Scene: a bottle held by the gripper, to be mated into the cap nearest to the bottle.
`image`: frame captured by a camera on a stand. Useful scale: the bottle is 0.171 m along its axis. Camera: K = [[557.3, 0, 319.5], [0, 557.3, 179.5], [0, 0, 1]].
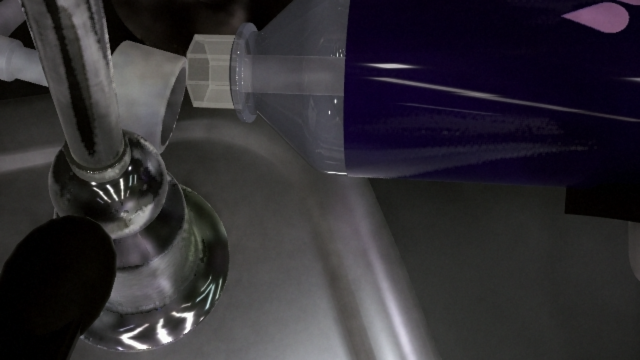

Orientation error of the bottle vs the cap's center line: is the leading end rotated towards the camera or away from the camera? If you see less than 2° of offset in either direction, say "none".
away
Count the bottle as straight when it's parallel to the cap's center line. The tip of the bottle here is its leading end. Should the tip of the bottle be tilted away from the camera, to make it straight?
No
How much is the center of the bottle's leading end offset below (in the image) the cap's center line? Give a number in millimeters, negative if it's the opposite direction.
-9.8
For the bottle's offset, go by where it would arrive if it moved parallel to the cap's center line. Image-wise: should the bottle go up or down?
Down
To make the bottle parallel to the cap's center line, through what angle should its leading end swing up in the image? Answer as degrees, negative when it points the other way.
14
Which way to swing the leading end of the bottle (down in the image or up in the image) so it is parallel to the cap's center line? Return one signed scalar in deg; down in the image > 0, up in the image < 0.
-14
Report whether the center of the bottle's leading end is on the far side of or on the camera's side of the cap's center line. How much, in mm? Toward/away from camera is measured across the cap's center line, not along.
far side, 3.8 mm
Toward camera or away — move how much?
3.8 mm toward the camera.
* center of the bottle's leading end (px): [199, 72]
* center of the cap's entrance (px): [173, 106]
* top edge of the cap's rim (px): [184, 66]
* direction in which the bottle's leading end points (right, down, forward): [-0.99, -0.06, 0.14]
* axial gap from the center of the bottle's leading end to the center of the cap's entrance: 3.2 mm
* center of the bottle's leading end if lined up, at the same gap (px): [186, 110]
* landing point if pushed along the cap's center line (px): [186, 68]
